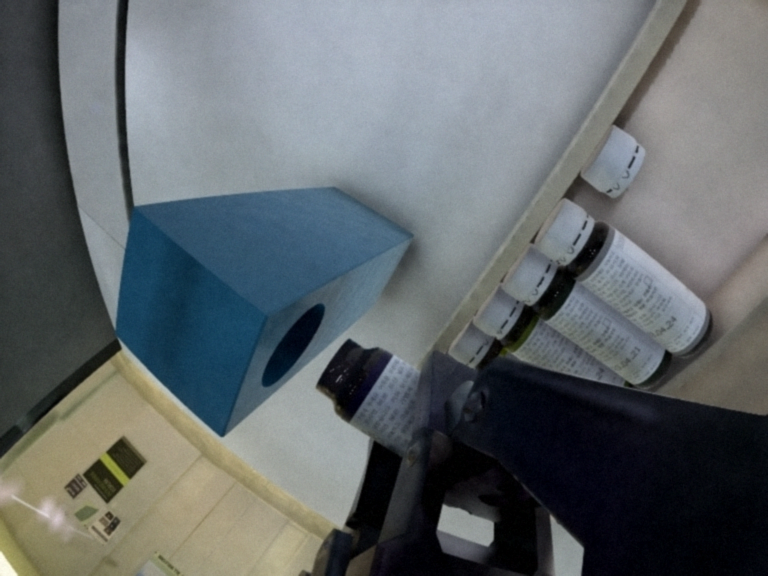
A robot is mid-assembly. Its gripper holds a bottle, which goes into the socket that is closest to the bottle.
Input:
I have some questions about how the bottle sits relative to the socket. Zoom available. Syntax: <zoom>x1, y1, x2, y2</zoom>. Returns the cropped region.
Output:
<zoom>200, 260, 440, 500</zoom>
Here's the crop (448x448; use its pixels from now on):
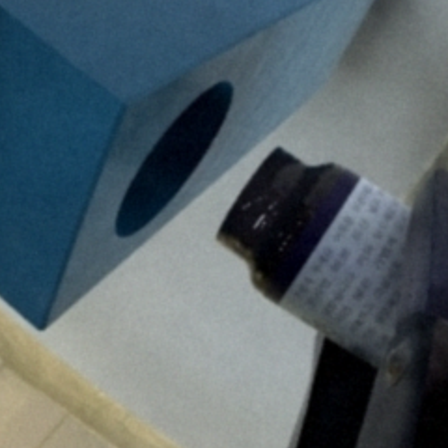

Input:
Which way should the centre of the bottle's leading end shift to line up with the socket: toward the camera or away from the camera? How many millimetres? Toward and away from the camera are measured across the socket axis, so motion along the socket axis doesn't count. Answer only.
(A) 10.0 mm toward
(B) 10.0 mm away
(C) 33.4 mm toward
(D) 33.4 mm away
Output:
A

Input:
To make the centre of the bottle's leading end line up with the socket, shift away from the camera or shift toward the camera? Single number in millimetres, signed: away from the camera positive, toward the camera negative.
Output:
-10.0

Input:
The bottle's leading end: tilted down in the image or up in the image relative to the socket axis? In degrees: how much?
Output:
down, 1 deg

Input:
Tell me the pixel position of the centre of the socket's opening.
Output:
[176, 160]

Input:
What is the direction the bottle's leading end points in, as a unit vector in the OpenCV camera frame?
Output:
[-0.84, -0.53, 0.11]

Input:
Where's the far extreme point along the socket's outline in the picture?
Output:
[193, 172]

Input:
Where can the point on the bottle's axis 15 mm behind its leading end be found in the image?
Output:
[328, 246]

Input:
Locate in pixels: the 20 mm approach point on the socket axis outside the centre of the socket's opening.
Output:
[288, 240]

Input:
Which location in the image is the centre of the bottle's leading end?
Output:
[248, 194]

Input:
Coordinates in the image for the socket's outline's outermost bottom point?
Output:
[121, 237]

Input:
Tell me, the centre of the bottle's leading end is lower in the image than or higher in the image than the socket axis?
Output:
higher

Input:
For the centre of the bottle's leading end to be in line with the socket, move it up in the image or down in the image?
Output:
down

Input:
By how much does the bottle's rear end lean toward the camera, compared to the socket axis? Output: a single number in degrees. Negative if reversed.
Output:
-1

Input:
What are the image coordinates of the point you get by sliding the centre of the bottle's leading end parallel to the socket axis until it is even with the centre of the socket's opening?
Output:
[196, 157]

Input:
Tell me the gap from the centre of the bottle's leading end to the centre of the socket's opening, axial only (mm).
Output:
10.2 mm
